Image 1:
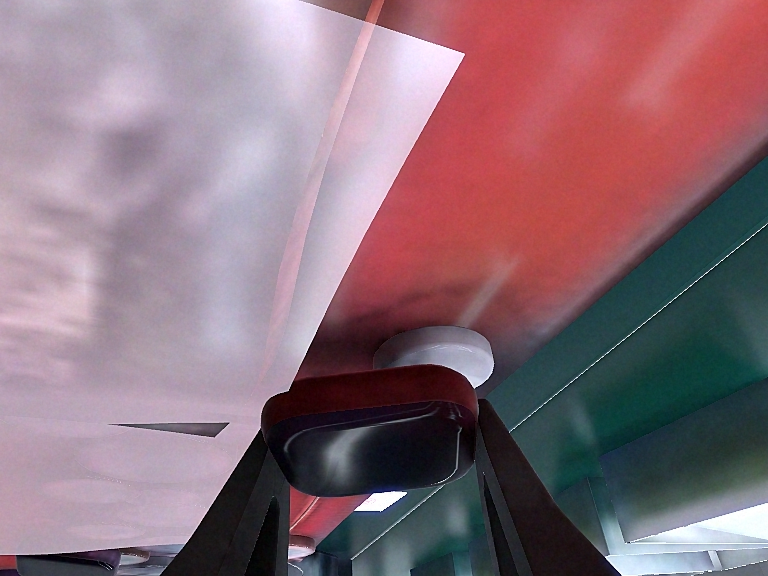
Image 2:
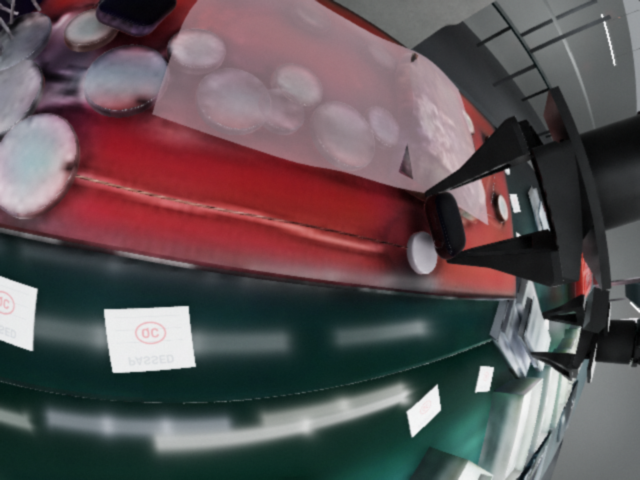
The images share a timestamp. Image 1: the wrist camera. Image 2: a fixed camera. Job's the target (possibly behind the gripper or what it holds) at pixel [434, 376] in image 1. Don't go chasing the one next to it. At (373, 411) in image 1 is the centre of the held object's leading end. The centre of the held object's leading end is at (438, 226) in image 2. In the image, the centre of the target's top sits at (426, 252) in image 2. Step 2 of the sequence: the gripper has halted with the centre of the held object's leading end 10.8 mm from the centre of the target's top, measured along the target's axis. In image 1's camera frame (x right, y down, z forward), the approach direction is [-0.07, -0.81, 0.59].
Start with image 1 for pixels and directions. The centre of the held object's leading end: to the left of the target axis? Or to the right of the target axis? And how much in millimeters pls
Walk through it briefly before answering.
Leading end at (373, 411), target at (434, 376)
Gap along the axis ≈ 10.8 mm
Pushed straight on, it lands at (370, 367)
Its miss has a component of 62.3 px left
Scale that way ≈ 4.15 px/mm
Offset = 62.3 / 4.15 = 15.0 mm
So: left, 15.0 mm
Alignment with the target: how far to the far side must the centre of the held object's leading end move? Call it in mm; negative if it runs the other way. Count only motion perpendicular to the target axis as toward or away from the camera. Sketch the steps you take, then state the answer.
Image 1: leading end at (373, 411), target at (434, 376)
Image 2: leading end at (438, 226), target at (426, 252)
Let g be the gap along the axis, d the offset away from image 1's camera, and s the offset to the right in image 1
s ≈ -15.0 mm
In image 1 it looks 5.8 mm out along the axis: 0.9 g + 0.43 d + 0.03 s = 5.8
In image 2 it looks 11.9 mm out along the axis: 0.81 g - 0.58 d + 0.1 s = 11.9
Solving: g = 10.8 mm, d = -8.0 mm
So: 8.0
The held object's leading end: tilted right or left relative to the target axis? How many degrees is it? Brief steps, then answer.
Leading end at (373, 411)
10 mm back along its center line: (375, 453)
If it were straight, that would be at (376, 455)
The difference has a component of 0.3 px right
At about 4.74 px/mm, that's 0.3 / 4.74 = 0.1 mm
Its back end leans asin(0.1 / 10) = 1° that way, so its leading end points left
So: left, 1°
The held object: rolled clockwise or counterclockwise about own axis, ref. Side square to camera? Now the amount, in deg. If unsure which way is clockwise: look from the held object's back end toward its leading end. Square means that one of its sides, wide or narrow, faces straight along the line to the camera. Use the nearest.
counterclockwise, 5°
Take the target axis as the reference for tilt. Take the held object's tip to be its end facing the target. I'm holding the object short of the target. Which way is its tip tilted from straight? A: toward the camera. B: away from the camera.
B
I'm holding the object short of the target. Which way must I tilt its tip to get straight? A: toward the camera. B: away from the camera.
A
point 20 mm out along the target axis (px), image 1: (445, 457)
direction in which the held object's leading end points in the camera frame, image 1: [-0.07, -0.73, 0.69]
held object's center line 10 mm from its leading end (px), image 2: (451, 223)
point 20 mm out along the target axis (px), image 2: (449, 248)
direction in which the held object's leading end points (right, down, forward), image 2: [-0.63, 0.18, 0.76]
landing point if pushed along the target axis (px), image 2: (426, 229)
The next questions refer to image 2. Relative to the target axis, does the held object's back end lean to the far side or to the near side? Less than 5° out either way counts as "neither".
far side
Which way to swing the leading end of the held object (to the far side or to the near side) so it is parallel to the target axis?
far side
